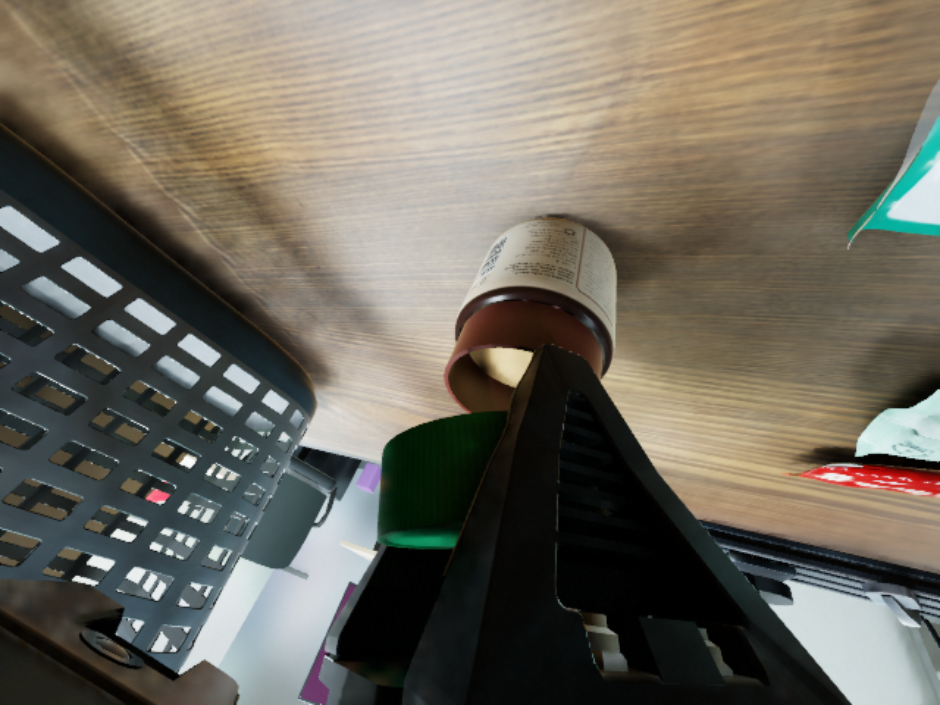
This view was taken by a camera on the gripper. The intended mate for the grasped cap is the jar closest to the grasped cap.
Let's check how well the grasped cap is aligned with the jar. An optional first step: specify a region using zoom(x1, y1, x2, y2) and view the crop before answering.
zoom(350, 230, 740, 620)
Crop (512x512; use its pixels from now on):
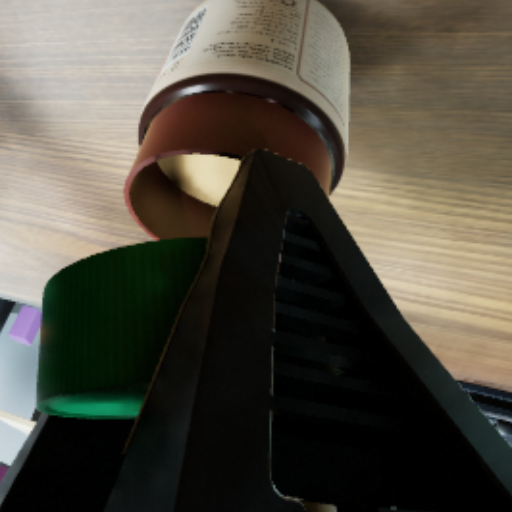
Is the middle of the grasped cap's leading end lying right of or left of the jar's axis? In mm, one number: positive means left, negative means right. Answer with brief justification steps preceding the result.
Leading end at [181, 293], jar at [218, 219]
Gap along the axis ≈ 26.3 mm
Pushed straight on, it lands at [204, 209]
Its miss has a component of 16.1 px left
Scale that way ≈ 3.48 px/mm
Offset = 16.1 / 3.48 = 4.6 mm
=> 4.6
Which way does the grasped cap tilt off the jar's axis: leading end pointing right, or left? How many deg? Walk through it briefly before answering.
Leading end at [181, 293]
10 mm back along its center line: [184, 335]
If it were straight, that would be at [170, 332]
The difference has a component of 14.8 px right
At about 4.23 px/mm, that's 14.8 / 4.23 = 3.5 mm
Its rear end leans asin(3.5 / 10) = 20° that way, so its leading end points left
=> Left, 20 degrees
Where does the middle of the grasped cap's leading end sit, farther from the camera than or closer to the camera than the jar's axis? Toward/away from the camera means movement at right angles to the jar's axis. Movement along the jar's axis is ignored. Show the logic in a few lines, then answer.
Leading end at [181, 293], jar at [218, 219]
Gap along the axis ≈ 26.3 mm
Pushed straight on, it lands at [204, 209]
Its miss has a component of 5.5 px closer to the camera
Scale that way ≈ 1.89 px/mm
Offset = 5.5 / 1.89 = 2.9 mm
=> Closer
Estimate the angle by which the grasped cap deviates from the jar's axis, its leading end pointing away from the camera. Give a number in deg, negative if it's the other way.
-4
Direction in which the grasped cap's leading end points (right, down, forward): [-0.06, -0.82, 0.57]
